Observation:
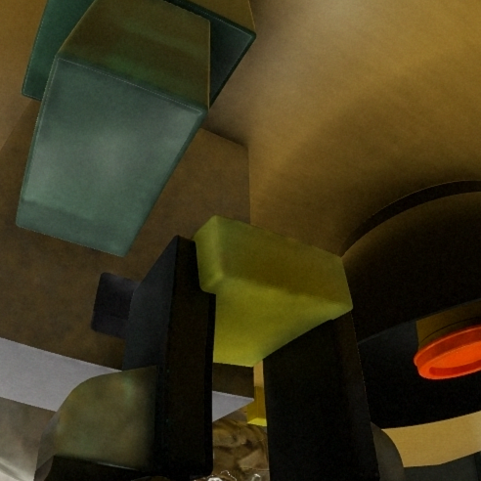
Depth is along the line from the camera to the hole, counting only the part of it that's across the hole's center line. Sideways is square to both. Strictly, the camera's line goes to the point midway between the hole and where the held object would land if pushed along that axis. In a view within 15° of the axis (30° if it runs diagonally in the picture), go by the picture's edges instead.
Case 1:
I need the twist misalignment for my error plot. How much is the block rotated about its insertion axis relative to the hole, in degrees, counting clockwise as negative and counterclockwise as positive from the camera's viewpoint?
7.0°
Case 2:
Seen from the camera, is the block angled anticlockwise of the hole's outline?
Yes
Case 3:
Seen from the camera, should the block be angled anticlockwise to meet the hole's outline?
No
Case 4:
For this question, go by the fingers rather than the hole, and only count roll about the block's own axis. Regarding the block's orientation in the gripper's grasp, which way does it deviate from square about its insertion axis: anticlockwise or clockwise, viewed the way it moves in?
Anticlockwise
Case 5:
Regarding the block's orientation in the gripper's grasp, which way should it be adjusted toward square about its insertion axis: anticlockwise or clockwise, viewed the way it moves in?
Clockwise
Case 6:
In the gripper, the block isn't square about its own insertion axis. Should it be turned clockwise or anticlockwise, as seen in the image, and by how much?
clockwise, 6.6°
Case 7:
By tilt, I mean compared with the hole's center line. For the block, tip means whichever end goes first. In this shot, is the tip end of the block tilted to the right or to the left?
It's tilted to the left.
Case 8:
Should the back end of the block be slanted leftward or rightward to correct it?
It should be slanted leftward.
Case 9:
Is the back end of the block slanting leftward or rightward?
It slants rightward.
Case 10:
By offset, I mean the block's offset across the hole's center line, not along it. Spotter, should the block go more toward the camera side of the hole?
No
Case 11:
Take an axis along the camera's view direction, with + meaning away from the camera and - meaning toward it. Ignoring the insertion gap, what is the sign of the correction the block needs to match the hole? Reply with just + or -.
+
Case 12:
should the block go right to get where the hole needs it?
no
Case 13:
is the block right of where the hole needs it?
yes
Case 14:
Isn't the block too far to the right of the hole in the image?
Yes
